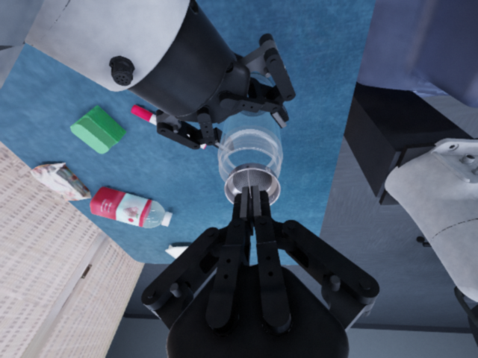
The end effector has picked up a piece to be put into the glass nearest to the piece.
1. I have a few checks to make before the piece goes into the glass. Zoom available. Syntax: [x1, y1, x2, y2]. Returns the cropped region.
[170, 120, 300, 250]
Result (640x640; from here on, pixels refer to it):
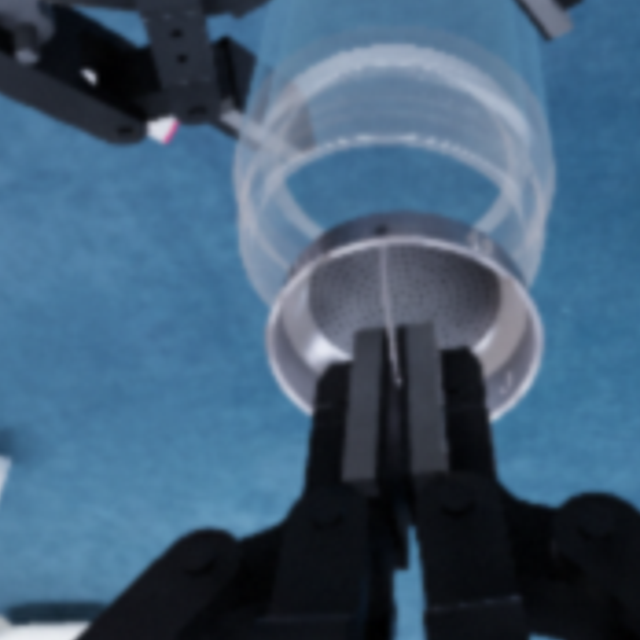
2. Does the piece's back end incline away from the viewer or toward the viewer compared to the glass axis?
Toward
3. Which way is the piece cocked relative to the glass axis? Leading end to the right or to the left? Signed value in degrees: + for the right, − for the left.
-1
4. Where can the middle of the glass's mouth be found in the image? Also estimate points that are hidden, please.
(389, 255)
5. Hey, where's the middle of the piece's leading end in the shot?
(403, 299)
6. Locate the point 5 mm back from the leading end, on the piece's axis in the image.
(403, 316)
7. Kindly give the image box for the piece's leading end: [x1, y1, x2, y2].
[296, 210, 512, 377]
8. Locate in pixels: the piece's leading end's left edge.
(296, 295)
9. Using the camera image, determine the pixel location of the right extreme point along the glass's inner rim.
(526, 261)
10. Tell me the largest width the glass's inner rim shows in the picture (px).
272 px
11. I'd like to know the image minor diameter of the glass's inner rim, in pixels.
198 px
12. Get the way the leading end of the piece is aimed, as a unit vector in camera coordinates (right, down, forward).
[0.06, -0.63, 0.78]
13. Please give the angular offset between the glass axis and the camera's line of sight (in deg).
43 degrees
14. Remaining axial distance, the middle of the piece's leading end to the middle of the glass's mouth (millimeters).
12.4 mm
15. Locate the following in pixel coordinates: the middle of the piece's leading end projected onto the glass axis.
(386, 298)
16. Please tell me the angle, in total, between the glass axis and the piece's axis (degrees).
6 degrees
